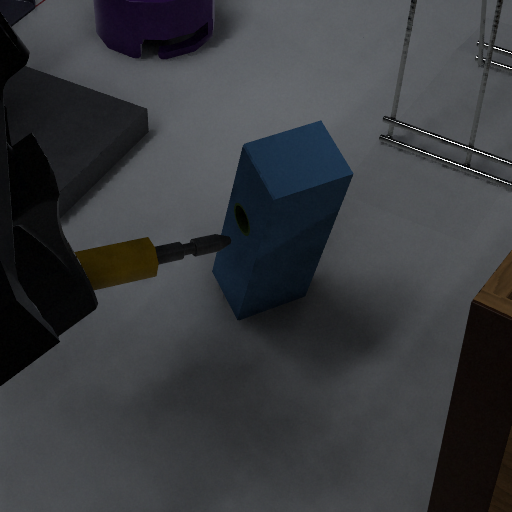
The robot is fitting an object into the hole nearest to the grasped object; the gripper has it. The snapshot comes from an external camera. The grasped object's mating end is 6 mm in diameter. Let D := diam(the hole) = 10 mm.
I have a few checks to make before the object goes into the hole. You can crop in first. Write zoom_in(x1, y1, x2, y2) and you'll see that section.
zoom_in(130, 130, 310, 310)
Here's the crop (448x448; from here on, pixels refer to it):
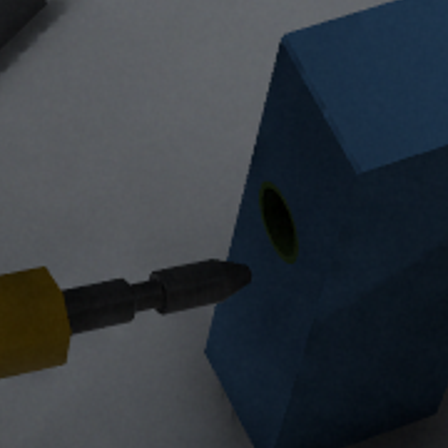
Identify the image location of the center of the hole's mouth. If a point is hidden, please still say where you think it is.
(278, 222)
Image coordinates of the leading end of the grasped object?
(248, 273)
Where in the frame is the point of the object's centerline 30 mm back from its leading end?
(45, 317)
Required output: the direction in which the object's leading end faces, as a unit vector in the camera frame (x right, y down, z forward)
[0.87, -0.19, 0.45]
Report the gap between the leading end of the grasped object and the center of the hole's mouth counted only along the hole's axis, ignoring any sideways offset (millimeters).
8.7 mm
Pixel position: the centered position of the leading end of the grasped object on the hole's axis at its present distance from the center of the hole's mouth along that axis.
(222, 241)
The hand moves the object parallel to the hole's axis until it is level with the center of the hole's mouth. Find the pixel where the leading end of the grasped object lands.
(306, 254)
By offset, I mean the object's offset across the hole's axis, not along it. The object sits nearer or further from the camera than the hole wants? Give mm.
Nearer, 6.2 mm.
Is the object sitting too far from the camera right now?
No
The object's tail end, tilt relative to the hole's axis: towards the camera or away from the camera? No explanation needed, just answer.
Towards
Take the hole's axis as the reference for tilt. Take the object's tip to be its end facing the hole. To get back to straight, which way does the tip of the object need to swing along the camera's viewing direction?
Toward the camera
